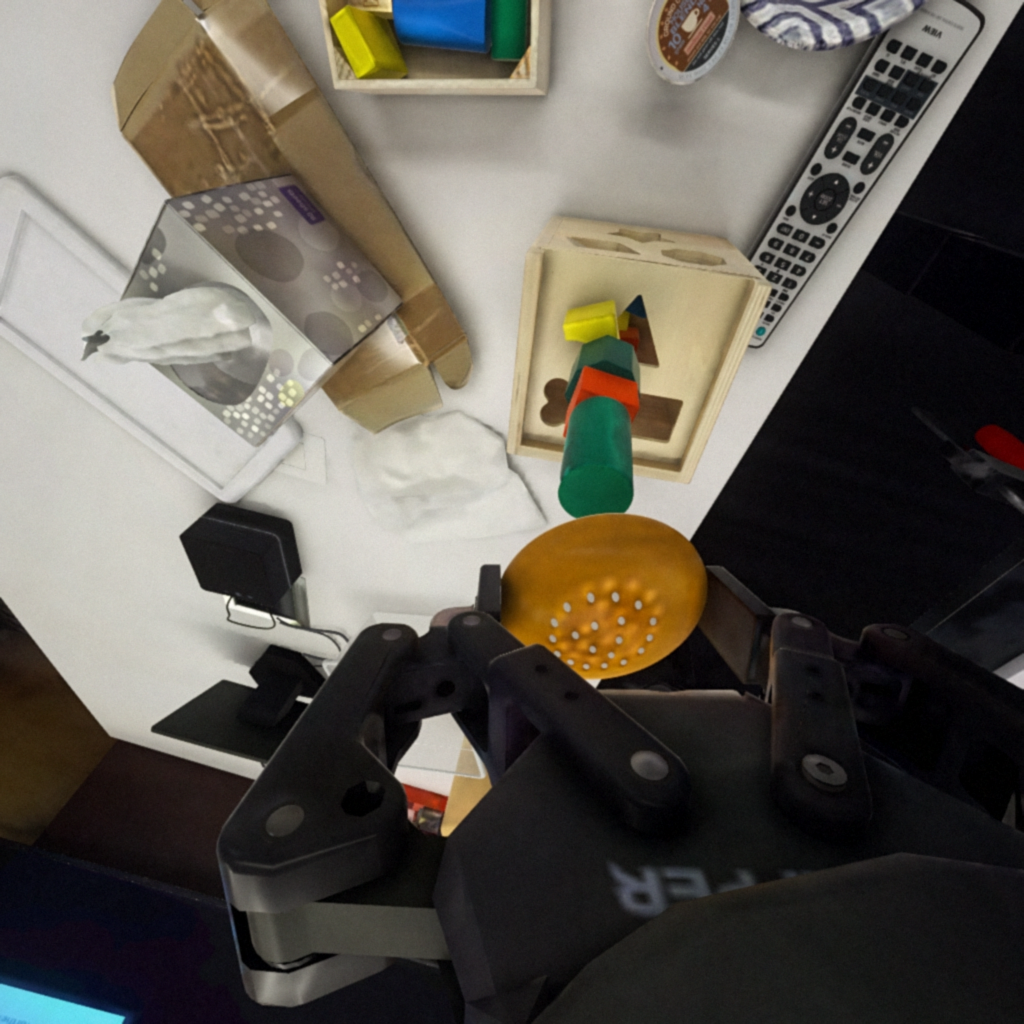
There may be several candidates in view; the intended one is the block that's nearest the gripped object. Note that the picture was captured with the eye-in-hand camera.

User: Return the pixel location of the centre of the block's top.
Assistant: [595, 496]

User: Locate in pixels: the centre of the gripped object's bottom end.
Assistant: [597, 594]

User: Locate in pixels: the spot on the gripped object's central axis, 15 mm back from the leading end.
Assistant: [608, 627]

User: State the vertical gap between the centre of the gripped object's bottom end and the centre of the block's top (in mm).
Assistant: 42.4 mm

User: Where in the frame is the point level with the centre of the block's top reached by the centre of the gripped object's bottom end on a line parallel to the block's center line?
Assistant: [601, 516]

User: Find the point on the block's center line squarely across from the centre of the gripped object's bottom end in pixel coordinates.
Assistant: [590, 572]

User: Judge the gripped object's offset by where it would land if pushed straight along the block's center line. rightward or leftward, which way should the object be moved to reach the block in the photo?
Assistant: leftward

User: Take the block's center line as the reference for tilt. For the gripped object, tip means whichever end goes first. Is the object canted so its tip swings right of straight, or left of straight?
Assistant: Left

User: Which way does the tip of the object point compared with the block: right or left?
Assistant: Left

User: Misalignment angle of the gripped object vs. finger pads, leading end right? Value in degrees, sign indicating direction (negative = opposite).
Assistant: -4

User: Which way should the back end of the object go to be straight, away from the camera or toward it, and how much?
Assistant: Away from the camera, 3 degrees.

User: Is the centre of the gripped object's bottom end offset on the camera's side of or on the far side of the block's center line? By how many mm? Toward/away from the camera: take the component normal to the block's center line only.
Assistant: far side, 10.7 mm

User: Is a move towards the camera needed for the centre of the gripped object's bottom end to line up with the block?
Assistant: yes
